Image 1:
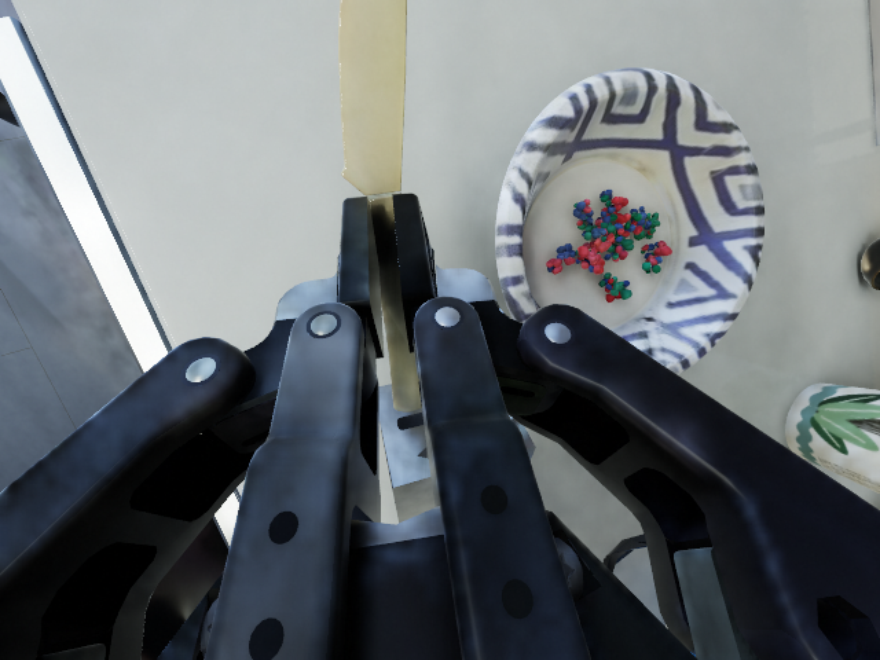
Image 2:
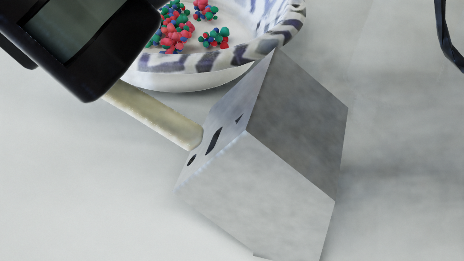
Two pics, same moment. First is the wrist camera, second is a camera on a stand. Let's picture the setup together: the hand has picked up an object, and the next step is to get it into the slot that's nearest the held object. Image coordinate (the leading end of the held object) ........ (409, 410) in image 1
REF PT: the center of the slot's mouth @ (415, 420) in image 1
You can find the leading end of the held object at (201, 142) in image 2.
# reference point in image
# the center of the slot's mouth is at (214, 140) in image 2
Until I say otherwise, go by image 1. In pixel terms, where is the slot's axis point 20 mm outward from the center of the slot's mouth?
(413, 389)
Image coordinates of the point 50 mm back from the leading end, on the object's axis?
(399, 300)
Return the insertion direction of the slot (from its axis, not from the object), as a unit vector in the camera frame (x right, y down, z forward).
[-0.02, 0.74, 0.67]
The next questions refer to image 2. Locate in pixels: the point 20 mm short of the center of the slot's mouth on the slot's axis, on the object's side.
(171, 107)
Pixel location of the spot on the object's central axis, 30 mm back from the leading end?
(131, 99)
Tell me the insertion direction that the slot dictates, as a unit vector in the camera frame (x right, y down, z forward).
[0.76, 0.60, 0.24]
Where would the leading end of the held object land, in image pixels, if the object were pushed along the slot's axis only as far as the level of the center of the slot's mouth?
(208, 147)
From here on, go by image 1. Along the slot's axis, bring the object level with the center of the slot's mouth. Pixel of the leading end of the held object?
(409, 415)
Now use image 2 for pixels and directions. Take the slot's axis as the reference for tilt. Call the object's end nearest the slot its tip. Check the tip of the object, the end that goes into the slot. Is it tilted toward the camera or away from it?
Toward the camera
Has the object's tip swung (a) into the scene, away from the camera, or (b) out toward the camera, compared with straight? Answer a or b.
b
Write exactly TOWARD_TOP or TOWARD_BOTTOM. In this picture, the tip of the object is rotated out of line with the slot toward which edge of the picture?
TOWARD_TOP
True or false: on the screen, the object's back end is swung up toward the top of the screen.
False
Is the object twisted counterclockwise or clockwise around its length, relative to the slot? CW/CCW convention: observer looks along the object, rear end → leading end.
Clockwise
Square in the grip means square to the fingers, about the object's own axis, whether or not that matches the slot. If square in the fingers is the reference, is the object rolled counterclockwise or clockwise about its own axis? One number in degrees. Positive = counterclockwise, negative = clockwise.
-1
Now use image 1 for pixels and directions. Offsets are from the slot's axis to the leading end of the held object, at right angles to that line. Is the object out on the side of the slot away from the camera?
Yes
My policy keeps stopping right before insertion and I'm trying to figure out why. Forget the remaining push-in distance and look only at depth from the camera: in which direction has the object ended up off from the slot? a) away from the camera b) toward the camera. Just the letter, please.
a
